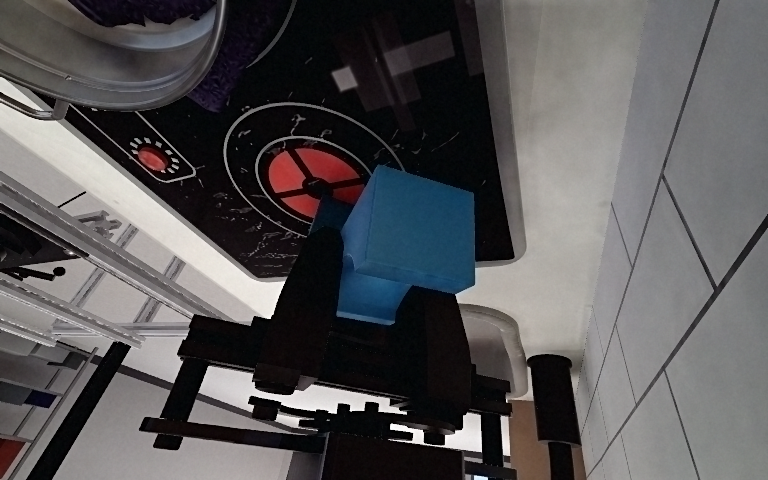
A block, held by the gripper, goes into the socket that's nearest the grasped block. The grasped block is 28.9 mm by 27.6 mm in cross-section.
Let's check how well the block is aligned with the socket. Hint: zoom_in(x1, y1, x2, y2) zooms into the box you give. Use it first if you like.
zoom_in(210, 100, 510, 400)
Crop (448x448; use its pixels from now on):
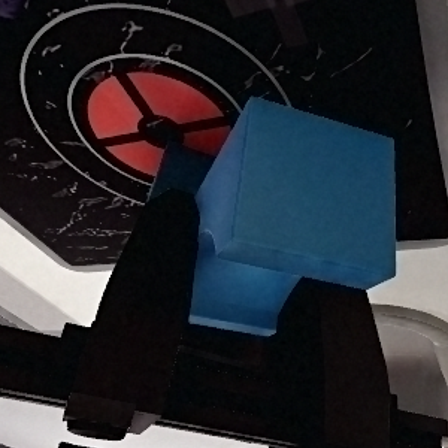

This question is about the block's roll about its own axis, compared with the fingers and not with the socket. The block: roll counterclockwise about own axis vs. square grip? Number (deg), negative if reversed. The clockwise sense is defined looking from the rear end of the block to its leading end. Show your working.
Across its leading end, its midline runs from [171, 267] to [272, 288]
Square in the fingers, that would run from [172, 265] to [272, 290]
So it's rolled about 3° counterclockwise
=> +3

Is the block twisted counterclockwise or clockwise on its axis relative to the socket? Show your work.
Across its leading end, its midline runs from [171, 267] to [272, 288]
Matched to the socket, that would run from [173, 263] to [272, 292]
So it's rolled about 5° counterclockwise
=> counterclockwise

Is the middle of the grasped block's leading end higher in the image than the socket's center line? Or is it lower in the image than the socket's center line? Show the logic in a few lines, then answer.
Leading end at [223, 278], socket at [211, 293]
Gap along the axis ≈ 7.4 mm
Pushed straight in, it lands at [215, 288]
Its miss has a component of 5.6 px up in the image
Scale that way ≈ 3.27 px/mm
Offset = 5.6 / 3.27 = 1.7 mm
=> higher

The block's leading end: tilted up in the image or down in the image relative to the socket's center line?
up

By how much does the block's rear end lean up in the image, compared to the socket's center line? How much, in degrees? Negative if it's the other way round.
-9
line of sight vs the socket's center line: 28°
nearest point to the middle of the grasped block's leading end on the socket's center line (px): [219, 283]
